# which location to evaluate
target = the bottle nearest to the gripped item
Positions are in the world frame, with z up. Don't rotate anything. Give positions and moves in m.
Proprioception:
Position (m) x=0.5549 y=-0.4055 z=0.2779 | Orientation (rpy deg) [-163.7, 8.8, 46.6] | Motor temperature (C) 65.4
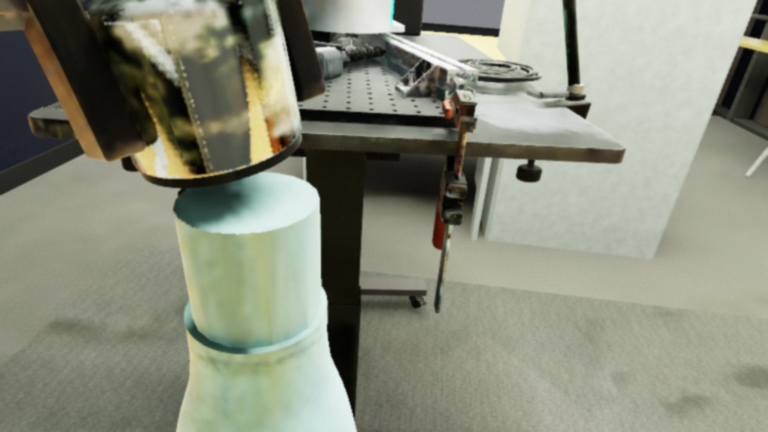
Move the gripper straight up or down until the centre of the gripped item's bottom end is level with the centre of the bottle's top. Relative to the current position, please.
x=0.0000 y=0.0000 z=-0.0088

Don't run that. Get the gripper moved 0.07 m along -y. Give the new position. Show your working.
Now at x=0.5549 y=-0.4055 z=0.2779
Move by x=0.0000 y=-0.0700 z=0.0000
x: 0.5549 + 0.0000 = 0.5549
y: -0.4055 - 0.0700 = -0.4755
z: 0.2779 + 0.0000 = 0.2779
Answer: x=0.5549 y=-0.4755 z=0.2779
